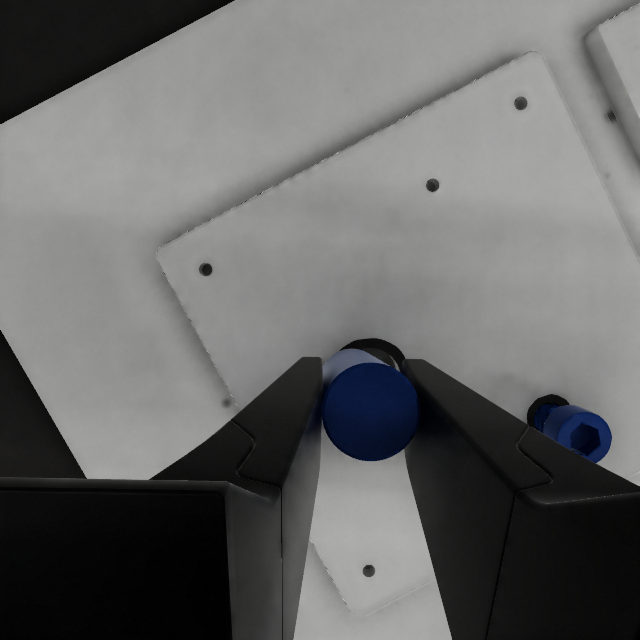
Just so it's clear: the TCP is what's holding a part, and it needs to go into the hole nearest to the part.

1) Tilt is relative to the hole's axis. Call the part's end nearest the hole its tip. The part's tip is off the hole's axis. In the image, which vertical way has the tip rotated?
Down

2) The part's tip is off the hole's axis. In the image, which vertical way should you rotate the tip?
Up

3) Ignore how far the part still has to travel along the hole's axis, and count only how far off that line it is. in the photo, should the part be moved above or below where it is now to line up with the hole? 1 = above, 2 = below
2

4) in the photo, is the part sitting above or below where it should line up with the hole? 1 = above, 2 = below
1

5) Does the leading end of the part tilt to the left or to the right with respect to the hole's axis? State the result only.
Right

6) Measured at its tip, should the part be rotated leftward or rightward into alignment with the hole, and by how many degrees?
Leftward, 2°
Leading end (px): [351, 380]
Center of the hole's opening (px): [368, 380]
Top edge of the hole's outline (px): [368, 347]
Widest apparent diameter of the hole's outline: 66 px
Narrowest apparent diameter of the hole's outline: 64 px
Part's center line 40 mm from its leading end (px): [365, 402]
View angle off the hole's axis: 12 deg
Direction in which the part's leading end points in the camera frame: [-0.01, 0.01, 1.00]
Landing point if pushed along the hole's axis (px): [350, 377]
